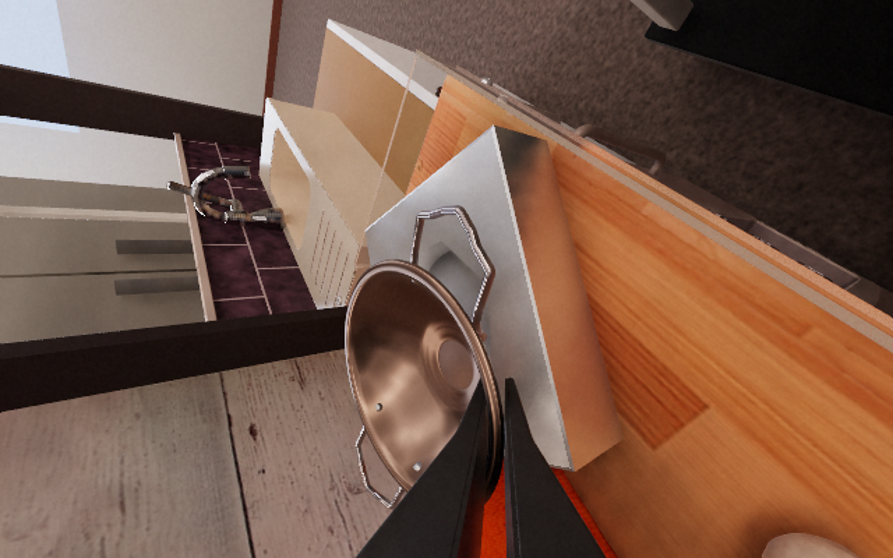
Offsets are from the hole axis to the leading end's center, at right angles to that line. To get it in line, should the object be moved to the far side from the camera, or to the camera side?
To the far side from the camera, 32.2 mm.
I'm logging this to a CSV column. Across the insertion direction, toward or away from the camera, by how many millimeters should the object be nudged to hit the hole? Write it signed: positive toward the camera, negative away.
-32.2
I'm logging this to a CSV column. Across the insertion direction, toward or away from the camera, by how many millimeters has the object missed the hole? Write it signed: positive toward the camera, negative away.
32.2
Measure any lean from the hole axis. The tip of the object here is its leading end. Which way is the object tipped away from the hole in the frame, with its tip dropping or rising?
rising
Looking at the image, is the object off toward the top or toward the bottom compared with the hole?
It's off toward the bottom of the image.
